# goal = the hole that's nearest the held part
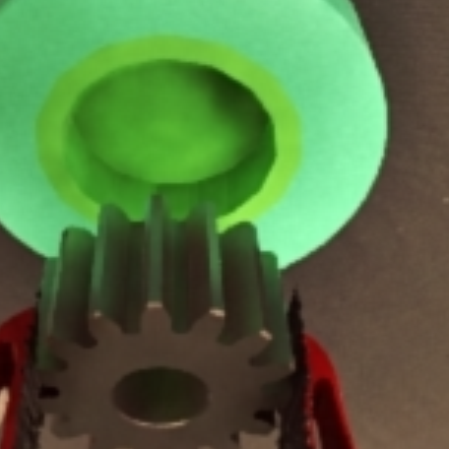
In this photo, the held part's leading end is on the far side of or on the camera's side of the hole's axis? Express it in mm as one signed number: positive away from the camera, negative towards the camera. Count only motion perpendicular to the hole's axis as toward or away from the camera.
2.0
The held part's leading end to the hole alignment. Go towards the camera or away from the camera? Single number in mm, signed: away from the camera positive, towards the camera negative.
-2.0
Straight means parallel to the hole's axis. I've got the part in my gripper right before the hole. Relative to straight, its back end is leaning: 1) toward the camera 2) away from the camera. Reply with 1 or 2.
1
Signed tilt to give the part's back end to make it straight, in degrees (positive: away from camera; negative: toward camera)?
+5°
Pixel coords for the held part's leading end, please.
[161, 286]
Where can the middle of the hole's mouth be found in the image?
[168, 150]
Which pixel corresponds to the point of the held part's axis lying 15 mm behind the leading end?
[161, 349]
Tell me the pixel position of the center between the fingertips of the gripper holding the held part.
[162, 323]
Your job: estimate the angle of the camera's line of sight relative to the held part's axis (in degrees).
44
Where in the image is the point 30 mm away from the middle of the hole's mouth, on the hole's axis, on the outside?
[163, 255]
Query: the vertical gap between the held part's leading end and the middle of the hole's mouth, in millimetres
35.7
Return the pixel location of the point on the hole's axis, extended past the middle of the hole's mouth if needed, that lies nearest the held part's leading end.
[161, 279]
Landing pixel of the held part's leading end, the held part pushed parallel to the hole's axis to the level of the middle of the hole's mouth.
[168, 157]
